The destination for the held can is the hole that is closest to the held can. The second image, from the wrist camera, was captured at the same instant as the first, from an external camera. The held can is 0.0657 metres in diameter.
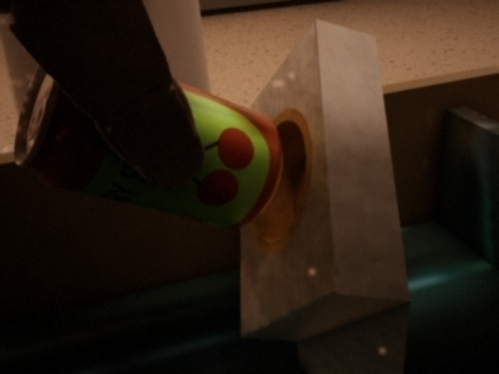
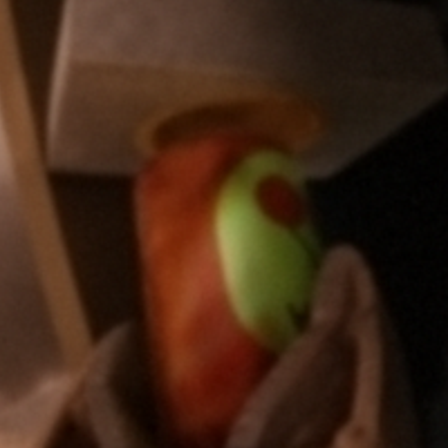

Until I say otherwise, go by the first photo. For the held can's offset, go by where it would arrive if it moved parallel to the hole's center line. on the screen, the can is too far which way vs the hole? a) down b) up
b
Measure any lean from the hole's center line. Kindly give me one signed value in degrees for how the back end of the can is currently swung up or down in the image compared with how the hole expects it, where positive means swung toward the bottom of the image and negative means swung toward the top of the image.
-6°
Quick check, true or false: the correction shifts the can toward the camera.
True
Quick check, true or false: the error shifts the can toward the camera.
False
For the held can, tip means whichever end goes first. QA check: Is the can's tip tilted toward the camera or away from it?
The tip is tilted 12° away from the camera.
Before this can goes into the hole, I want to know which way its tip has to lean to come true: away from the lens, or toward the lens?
Toward the lens
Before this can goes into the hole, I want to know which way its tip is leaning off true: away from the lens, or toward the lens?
Away from the lens
